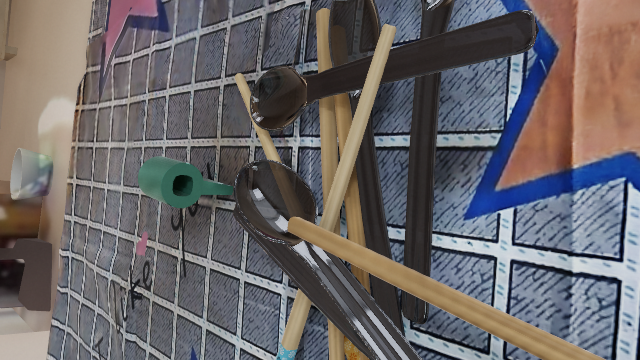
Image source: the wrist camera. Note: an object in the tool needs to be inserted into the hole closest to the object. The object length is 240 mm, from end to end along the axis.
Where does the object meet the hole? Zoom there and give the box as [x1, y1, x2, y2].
[120, 120, 320, 320]
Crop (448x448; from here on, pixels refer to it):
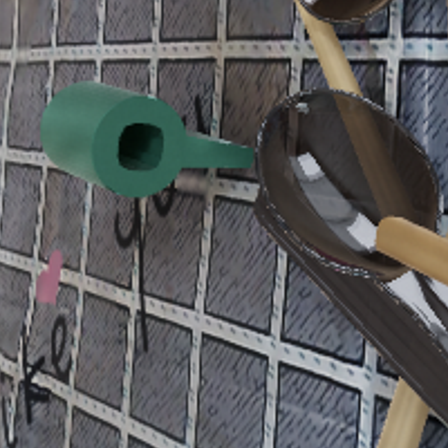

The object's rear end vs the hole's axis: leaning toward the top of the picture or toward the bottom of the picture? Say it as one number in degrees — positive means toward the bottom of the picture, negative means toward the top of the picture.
4

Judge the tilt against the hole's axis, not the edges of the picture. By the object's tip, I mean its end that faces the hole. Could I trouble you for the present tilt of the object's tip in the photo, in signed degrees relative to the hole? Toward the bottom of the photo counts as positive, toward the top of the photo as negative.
-4°

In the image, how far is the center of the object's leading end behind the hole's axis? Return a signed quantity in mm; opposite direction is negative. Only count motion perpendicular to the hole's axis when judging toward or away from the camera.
2.7

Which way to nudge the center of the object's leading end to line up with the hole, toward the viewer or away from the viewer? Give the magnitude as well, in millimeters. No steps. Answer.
Toward, 2.7 mm

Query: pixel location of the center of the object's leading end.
(388, 233)

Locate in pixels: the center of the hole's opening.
(140, 147)

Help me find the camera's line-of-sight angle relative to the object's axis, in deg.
36 degrees

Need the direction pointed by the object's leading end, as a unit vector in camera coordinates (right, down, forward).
[-0.57, -0.20, 0.80]

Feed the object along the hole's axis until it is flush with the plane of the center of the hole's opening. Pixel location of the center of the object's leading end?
(149, 150)

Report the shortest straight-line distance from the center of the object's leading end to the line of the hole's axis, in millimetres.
2.7 mm
